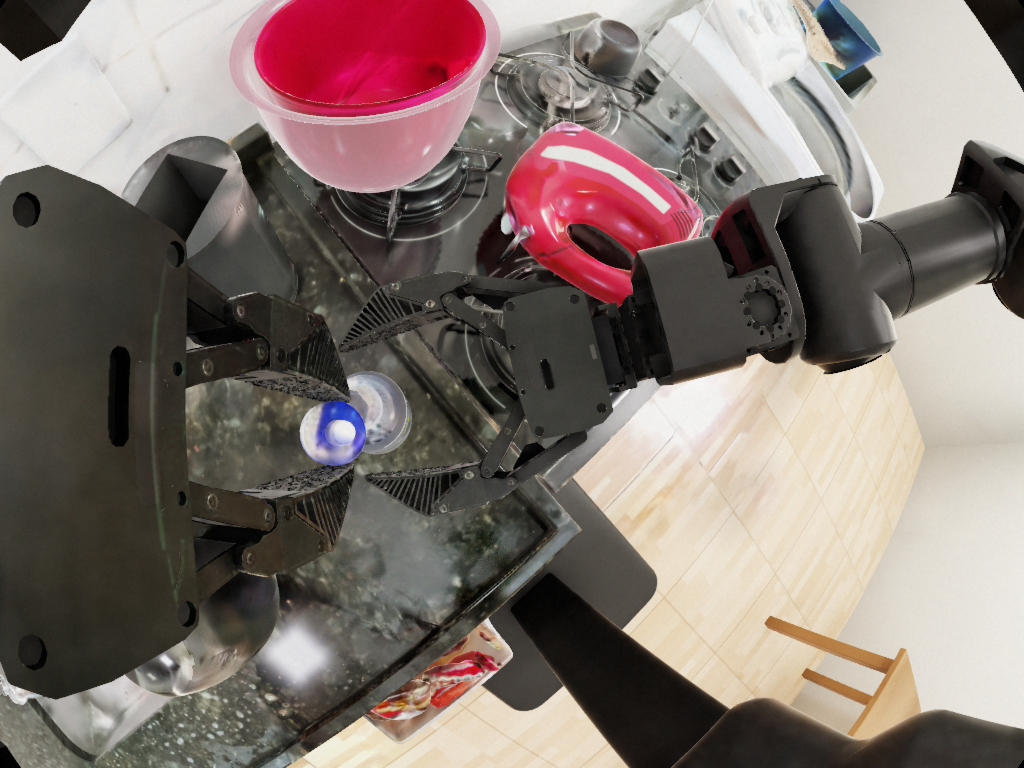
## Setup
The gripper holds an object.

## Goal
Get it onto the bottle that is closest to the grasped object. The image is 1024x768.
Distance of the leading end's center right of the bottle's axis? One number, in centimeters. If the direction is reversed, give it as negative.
-0.50
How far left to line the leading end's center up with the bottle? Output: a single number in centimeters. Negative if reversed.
-0.50
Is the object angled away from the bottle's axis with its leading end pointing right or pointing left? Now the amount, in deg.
21 degrees left
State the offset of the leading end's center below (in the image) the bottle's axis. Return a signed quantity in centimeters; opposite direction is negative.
1.24
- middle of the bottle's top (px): (345, 411)
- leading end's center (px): (329, 433)
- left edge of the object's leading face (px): (299, 432)
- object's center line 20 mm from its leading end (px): (338, 432)
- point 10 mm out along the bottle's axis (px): (343, 409)
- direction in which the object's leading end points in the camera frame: [-0.59, 0.12, 0.80]
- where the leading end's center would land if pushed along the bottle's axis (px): (335, 433)
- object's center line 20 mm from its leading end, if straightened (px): (322, 433)
